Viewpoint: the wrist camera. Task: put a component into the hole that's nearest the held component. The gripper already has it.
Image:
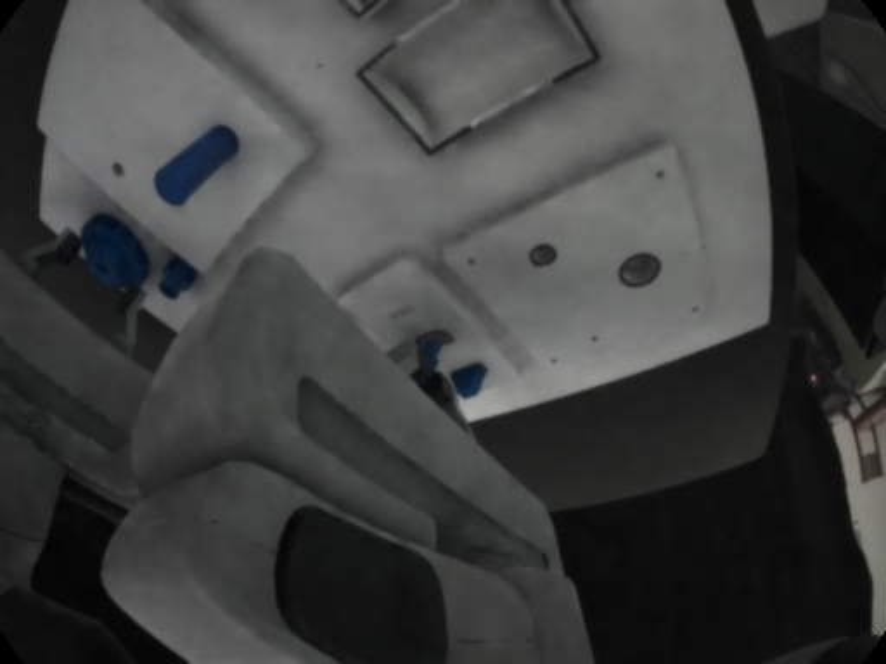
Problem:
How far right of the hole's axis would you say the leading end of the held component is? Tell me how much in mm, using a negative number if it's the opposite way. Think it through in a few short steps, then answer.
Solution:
Leading end at (429, 346), hole at (433, 340)
Gap along the axis ≈ 2.6 mm
Pushed straight in, it lands at (429, 342)
Its miss has a component of 3.8 px left
Scale that way ≈ 1.74 px/mm
Offset = 3.8 / 1.74 = 2.2 mm
So: -2.2
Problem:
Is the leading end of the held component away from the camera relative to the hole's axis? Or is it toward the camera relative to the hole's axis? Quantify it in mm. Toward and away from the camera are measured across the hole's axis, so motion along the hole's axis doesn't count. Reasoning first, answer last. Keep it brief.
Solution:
Leading end at (429, 346), hole at (433, 340)
Gap along the axis ≈ 2.6 mm
Pushed straight in, it lands at (429, 342)
Its miss has a component of 2.7 px away from the camera
Scale that way ≈ 1.06 px/mm
Offset = 2.7 / 1.06 = 2.5 mm
So: 2.5 mm away
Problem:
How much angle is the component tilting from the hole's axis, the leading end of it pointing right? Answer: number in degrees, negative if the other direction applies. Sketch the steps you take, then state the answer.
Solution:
Leading end at (429, 346)
10 mm back along its center line: (422, 359)
If it were straight, that would be at (427, 360)
The difference has a component of 4.4 px left
At about 1.79 px/mm, that's 4.4 / 1.79 = 2.5 mm
Its tail end leans asin(2.5 / 10) = 14° that way, so its leading end points right
So: +14
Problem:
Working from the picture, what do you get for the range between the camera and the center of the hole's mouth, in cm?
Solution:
21.1 cm
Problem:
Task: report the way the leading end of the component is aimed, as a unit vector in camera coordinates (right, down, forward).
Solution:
[0.33, -0.73, 0.60]
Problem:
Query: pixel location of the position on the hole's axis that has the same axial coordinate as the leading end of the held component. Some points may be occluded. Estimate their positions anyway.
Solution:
(433, 344)
